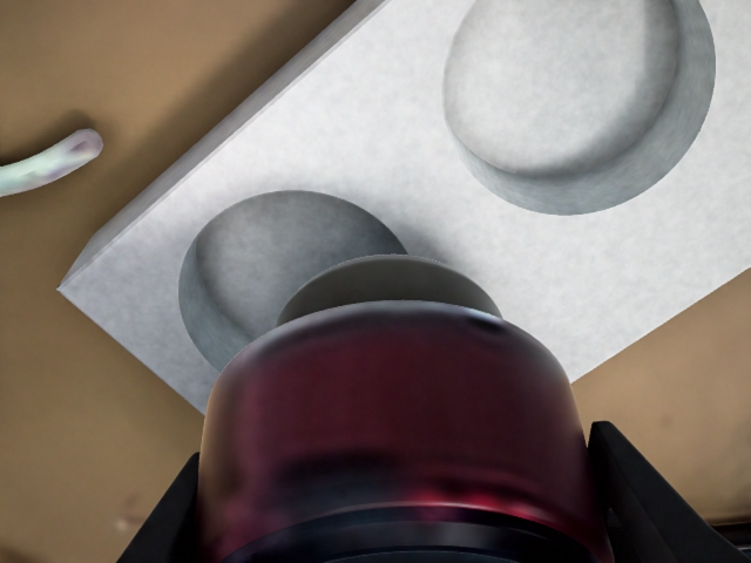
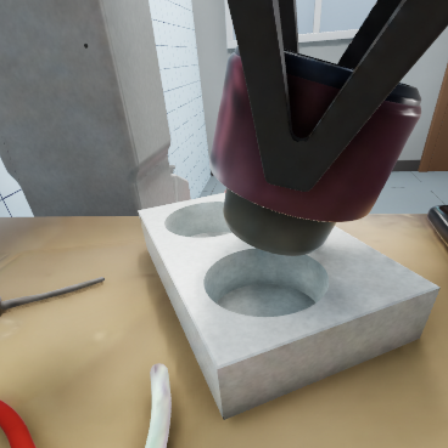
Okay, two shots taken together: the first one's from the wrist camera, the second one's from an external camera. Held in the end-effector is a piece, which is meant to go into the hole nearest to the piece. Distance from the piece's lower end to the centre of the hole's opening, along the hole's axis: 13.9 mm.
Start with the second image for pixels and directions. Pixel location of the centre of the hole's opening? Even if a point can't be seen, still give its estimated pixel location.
(265, 276)
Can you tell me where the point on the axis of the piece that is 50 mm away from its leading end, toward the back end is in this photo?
(312, 111)
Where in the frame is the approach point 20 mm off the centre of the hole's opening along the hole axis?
(265, 236)
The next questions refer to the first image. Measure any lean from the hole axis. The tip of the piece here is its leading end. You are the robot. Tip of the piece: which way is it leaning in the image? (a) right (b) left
b
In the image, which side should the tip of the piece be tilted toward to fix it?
Right
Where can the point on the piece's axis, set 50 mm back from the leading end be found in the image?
(402, 549)
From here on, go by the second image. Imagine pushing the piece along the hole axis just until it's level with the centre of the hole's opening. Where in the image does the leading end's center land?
(271, 255)
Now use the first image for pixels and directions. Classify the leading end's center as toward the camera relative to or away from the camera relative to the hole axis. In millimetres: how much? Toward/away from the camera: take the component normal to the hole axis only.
Toward, 2.0 mm
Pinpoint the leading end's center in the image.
(388, 330)
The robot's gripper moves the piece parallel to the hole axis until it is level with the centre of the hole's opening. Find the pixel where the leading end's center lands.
(387, 299)
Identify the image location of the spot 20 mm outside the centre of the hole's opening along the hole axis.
(294, 350)
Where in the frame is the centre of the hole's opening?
(300, 303)
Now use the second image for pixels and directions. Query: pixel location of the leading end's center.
(272, 229)
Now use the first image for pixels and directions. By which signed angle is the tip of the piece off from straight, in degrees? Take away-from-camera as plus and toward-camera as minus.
-16°
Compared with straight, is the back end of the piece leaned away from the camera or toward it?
Away from the camera
